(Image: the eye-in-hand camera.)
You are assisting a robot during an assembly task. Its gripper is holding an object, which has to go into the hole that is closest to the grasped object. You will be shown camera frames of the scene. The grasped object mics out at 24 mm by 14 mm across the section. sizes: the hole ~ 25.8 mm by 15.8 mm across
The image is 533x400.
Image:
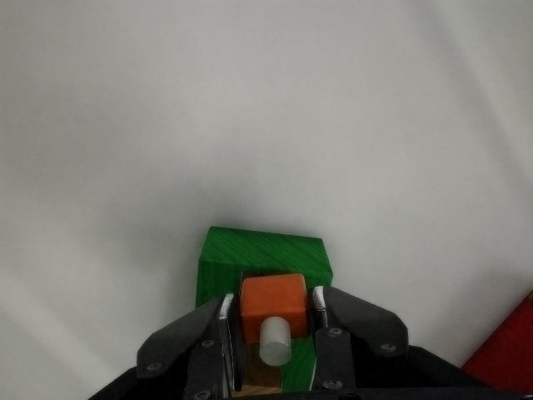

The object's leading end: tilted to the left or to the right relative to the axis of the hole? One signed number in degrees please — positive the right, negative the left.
1
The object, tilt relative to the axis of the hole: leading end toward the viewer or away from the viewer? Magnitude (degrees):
Toward, 1 deg
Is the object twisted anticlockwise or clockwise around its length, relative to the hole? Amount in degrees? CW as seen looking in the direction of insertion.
Anticlockwise, 14 deg
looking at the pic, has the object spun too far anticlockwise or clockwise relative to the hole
anticlockwise
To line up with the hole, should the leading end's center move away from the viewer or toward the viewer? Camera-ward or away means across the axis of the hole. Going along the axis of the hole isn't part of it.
Away
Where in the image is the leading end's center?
(274, 288)
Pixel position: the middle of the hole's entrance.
(270, 291)
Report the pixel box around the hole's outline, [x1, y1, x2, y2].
[237, 271, 304, 311]
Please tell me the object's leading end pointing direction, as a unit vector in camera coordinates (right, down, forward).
[0.01, -0.35, 0.94]
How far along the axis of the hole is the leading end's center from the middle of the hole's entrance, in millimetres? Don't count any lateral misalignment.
8.8 mm
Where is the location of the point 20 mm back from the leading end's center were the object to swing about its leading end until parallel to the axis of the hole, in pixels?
(275, 319)
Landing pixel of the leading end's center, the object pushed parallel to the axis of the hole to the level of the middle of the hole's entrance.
(274, 276)
